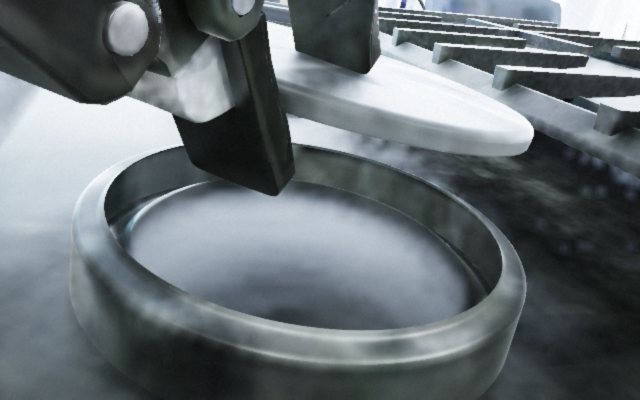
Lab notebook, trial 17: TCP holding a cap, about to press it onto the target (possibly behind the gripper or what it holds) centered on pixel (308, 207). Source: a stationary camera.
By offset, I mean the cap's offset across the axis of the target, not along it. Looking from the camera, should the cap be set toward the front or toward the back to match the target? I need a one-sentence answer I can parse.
It should be set toward the front.
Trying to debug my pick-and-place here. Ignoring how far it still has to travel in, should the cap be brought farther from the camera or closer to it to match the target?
Closer
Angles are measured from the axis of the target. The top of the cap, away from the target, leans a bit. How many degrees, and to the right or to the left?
6° to the right
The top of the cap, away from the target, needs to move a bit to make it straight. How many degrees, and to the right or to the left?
6° to the left
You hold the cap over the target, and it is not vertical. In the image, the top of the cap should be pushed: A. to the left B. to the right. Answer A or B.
A
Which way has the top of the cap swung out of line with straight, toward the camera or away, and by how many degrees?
Away from the camera, 2°
